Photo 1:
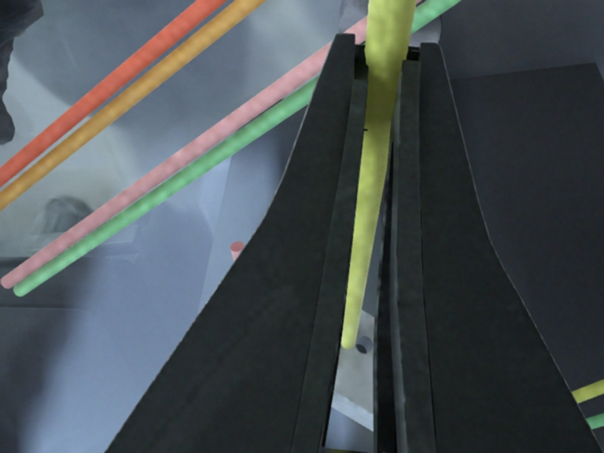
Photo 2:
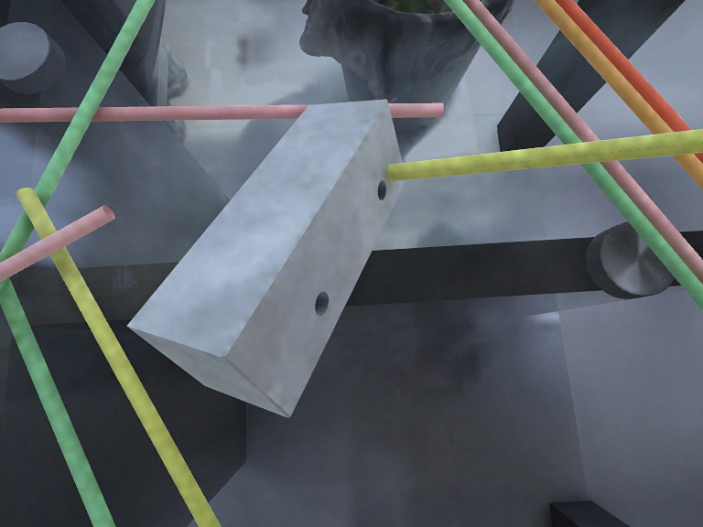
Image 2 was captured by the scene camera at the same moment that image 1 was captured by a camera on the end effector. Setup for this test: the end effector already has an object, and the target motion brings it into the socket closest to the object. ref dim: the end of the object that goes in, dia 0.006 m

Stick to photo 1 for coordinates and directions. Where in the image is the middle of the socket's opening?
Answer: (364,344)
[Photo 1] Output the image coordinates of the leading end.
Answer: (348,341)
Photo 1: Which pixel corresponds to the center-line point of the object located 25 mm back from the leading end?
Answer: (349,328)
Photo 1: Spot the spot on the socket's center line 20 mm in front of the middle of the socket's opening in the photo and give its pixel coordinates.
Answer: (372,334)
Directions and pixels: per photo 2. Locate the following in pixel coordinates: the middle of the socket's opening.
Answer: (382,190)
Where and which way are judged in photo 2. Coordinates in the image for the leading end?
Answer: (391,172)
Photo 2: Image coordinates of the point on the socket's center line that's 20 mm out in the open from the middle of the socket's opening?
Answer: (436,192)
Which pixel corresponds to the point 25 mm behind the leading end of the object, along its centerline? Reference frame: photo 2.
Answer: (461,165)
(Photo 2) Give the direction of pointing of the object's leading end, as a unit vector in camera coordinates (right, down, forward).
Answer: [-0.89, -0.01, 0.46]
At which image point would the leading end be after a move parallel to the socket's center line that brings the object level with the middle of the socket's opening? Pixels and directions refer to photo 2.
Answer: (386,172)
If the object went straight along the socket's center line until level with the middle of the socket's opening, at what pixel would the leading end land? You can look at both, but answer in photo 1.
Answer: (347,342)
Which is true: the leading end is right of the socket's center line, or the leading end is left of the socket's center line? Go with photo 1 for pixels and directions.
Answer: Left
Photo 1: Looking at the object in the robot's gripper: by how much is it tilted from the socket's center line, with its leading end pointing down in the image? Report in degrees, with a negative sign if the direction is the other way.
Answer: -1
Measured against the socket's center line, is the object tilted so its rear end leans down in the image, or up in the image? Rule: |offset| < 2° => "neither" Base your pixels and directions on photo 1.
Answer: neither
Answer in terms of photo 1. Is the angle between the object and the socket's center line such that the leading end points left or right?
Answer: Right
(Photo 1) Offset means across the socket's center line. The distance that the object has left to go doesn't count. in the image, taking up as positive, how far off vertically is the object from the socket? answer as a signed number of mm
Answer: +0.7 mm
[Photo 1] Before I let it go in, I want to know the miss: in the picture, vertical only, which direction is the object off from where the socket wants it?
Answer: Up
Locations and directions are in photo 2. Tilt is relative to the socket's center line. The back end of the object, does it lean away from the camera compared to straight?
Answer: Yes
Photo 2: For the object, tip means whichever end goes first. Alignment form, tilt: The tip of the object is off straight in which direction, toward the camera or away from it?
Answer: The tip is off straight by 2° toward the camera.
